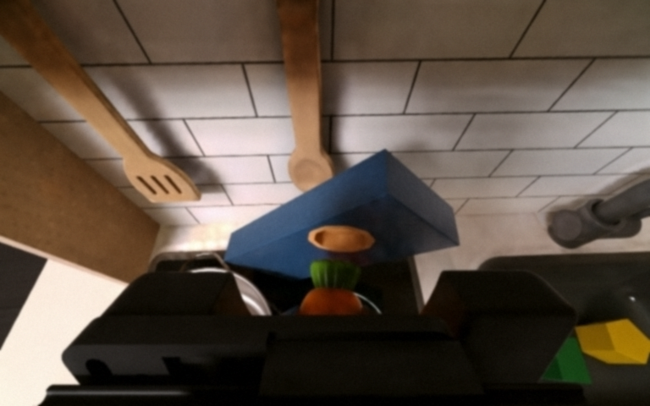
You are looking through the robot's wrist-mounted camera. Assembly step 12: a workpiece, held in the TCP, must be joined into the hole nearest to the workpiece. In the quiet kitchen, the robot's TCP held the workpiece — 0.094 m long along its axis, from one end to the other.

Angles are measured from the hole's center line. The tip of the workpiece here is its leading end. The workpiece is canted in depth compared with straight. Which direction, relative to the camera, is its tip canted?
Toward the camera

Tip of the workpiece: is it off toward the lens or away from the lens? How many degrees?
Toward the lens, 5.4°

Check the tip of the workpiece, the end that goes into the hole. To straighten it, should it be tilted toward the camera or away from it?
Away from it

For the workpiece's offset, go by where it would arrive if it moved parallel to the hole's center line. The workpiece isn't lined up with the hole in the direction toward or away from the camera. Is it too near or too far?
Too far

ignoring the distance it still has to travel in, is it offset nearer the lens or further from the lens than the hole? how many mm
further from the lens, 7.2 mm

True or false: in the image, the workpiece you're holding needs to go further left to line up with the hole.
False
